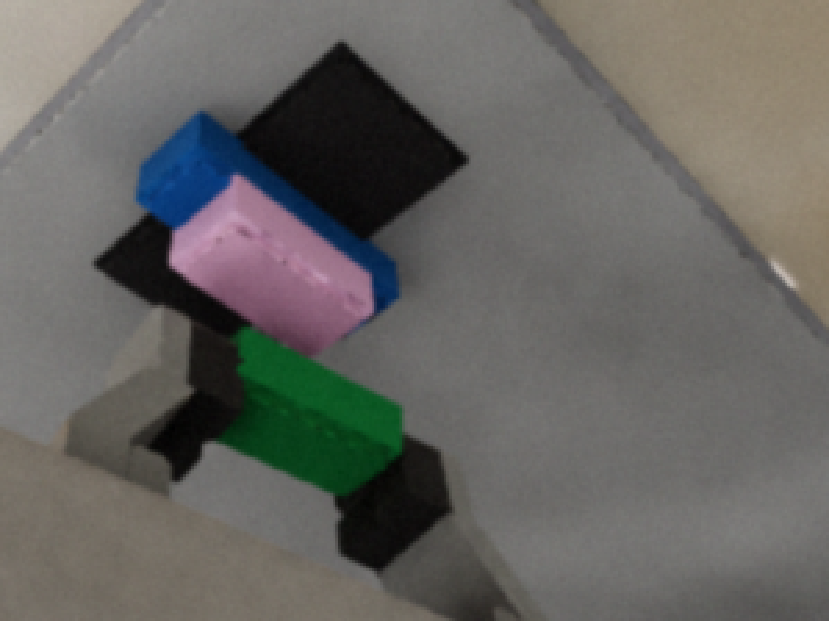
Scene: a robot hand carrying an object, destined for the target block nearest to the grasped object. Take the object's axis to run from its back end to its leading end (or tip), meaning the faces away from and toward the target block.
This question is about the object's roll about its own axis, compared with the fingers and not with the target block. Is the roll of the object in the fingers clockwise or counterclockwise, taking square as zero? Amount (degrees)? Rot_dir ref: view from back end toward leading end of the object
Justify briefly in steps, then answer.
Across its leading end, its midline runs from (217, 351) to (374, 428)
Square in the fingers, that would run from (218, 350) to (373, 429)
So it's rolled about 1° counterclockwise
=> 1° counterclockwise
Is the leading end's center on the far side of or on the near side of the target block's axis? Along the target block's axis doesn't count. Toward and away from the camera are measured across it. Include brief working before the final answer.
Leading end at (299, 391), target block at (274, 298)
Gap along the axis ≈ 8.6 mm
Pushed straight on, it lands at (298, 354)
Its miss has a component of 56.2 px to the far side
Scale that way ≈ 4.18 px/mm
Offset = 56.2 / 4.18 = 13.4 mm
=> far side
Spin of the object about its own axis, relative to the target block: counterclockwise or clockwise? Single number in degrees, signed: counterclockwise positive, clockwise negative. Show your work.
Across its leading end, its midline runs from (217, 351) to (374, 428)
Matched to the target block, that would run from (228, 343) to (363, 435)
So it's rolled about 10° counterclockwise
=> 10
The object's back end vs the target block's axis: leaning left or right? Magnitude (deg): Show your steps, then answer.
Leading end at (299, 391)
10 mm back along its center line: (294, 440)
If it were straight, that would be at (300, 438)
The difference has a component of 5.9 px left
At about 6.24 px/mm, that's 5.9 / 6.24 = 0.9 mm
Its back end leans asin(0.9 / 10) = 5° that way, so its leading end points right
=> 5° left
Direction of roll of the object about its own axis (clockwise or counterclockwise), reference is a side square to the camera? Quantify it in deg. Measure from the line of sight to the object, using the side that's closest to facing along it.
31° clockwise
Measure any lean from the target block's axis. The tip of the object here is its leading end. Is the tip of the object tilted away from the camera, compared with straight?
No
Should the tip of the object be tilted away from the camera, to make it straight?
Yes
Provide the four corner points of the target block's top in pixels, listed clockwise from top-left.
(175, 273), (235, 224), (367, 321), (308, 362)
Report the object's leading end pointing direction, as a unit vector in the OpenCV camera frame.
[0.05, -0.73, 0.69]
